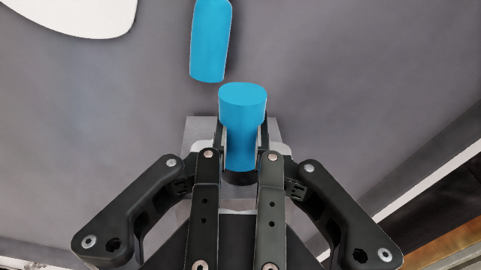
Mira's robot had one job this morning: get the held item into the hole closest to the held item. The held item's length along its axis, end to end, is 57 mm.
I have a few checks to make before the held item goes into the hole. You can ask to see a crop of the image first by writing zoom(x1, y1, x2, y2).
zoom(120, 50, 290, 220)
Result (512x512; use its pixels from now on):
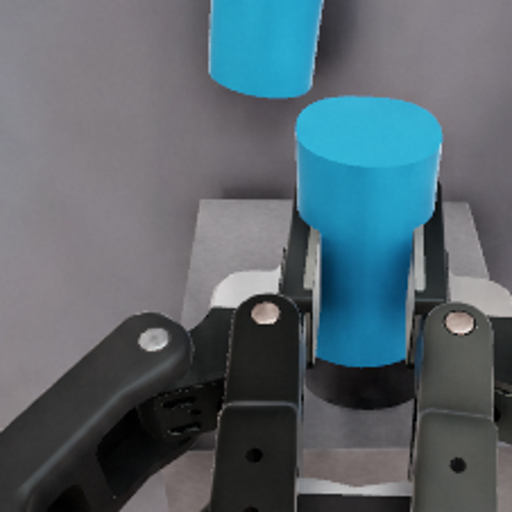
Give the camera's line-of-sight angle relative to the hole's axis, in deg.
42°
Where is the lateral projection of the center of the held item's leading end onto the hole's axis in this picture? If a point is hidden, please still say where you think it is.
(367, 337)
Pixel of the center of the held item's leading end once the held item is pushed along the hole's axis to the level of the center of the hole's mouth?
(357, 360)
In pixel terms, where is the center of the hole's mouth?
(364, 370)
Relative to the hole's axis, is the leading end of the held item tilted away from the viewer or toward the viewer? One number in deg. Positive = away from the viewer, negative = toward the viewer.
4
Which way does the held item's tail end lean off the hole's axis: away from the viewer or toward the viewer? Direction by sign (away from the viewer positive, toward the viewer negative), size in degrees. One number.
-4
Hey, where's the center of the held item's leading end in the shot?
(360, 327)
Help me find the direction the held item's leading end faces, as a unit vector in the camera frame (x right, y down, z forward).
[-0.06, 0.72, 0.69]
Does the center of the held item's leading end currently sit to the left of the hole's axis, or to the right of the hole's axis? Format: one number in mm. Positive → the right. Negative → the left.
-2
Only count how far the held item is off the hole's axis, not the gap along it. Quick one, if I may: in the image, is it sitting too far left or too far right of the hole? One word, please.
left
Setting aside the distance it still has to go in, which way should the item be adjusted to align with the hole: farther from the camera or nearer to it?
Nearer
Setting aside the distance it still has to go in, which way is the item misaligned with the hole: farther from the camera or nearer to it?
Farther
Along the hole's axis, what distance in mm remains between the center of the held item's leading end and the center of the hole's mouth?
12 mm
